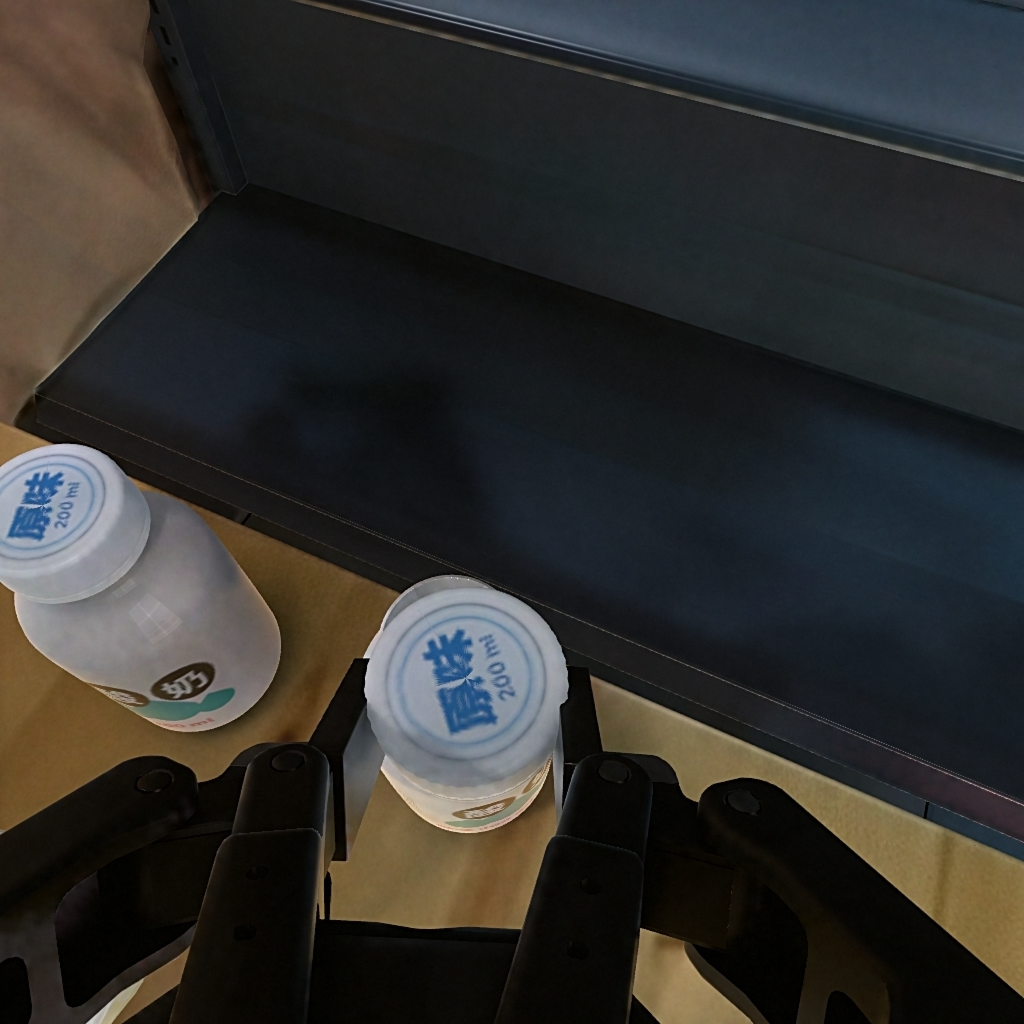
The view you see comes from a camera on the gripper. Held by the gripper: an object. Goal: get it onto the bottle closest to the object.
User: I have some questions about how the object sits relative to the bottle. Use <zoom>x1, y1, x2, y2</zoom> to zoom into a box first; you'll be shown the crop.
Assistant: <zoom>190, 390, 770, 970</zoom>
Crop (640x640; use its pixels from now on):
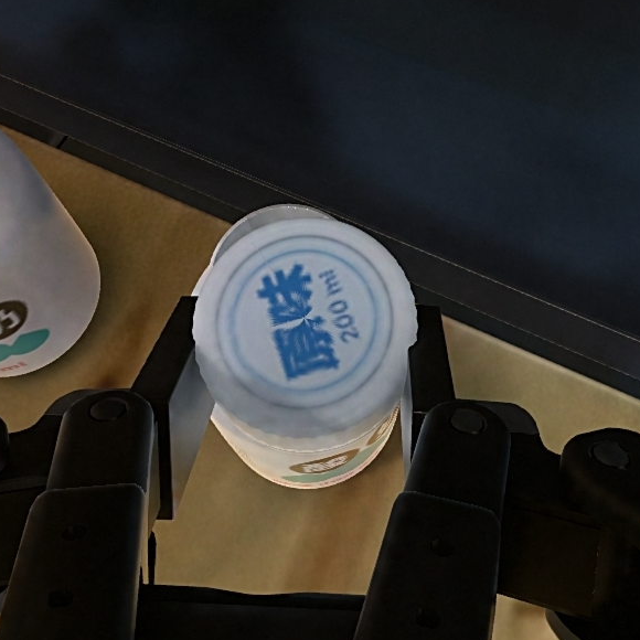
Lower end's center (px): x=309, y=344
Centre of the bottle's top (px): x=286, y=275
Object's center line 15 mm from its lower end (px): x=305, y=320
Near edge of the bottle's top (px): x=300, y=352
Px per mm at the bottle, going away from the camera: 4.5
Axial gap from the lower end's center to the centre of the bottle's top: 10 mm
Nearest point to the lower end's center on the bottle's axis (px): x=282, y=257
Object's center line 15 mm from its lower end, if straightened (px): x=305, y=320
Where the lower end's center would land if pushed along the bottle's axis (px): x=311, y=357
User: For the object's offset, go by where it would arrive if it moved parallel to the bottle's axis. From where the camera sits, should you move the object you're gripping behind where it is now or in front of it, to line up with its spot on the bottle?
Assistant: Behind
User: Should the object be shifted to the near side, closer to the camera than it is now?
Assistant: No
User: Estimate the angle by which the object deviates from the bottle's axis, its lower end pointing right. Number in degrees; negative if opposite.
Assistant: 0
